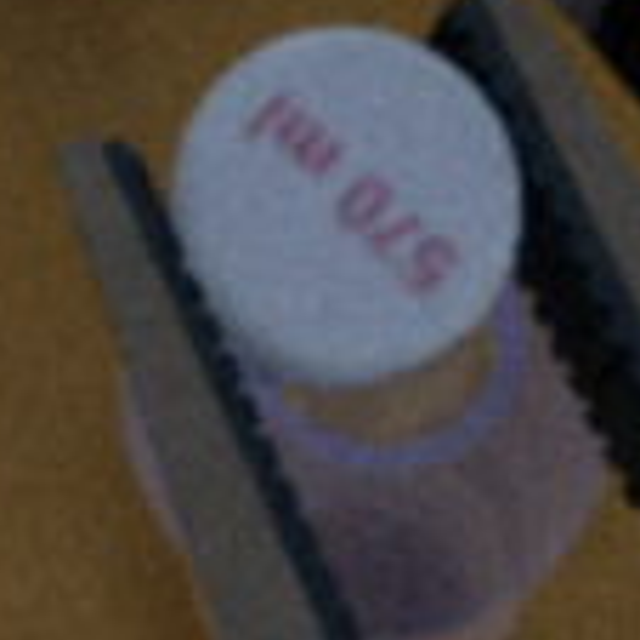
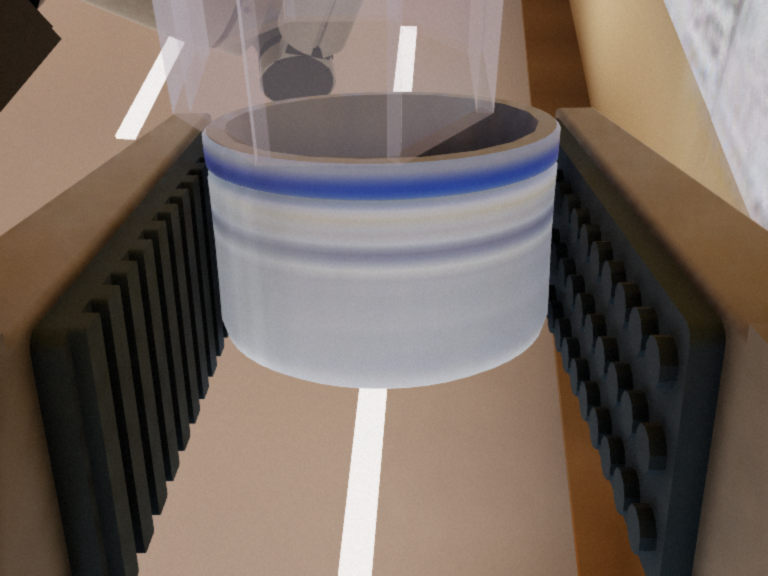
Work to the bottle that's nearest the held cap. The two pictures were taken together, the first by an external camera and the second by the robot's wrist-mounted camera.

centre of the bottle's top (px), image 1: [374, 278]
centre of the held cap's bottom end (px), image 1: [326, 230]
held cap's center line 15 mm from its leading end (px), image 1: [344, 204]
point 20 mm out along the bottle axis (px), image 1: [379, 192]
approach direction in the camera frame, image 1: [-0.02, 0.49, 0.87]
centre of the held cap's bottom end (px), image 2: [381, 121]
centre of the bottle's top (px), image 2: [337, 81]
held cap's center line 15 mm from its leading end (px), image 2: [383, 268]
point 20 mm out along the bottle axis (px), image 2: [345, 259]
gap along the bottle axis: 7 mm
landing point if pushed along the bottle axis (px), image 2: [380, 55]
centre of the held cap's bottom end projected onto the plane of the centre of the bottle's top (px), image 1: [326, 257]
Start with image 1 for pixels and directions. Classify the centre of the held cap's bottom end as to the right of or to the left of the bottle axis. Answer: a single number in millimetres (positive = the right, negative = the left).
-5
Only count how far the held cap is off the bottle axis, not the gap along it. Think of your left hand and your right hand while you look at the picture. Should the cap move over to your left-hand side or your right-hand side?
It should move over to the right-hand side.
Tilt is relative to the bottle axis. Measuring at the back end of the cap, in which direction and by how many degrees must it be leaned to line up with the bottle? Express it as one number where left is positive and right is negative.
+8°
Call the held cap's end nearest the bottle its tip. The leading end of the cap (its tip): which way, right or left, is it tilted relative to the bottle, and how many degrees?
Left, 8°
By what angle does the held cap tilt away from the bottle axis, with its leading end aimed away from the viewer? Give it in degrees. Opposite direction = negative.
+18
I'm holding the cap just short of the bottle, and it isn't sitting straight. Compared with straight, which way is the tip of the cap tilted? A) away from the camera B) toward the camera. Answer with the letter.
A
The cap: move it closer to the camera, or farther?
Closer
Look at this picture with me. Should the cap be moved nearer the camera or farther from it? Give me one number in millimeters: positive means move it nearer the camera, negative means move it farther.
+3 mm
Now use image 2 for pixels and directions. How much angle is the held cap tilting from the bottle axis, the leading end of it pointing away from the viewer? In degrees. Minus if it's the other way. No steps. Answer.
+19
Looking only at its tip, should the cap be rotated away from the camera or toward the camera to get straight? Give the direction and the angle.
Toward the camera, 19°
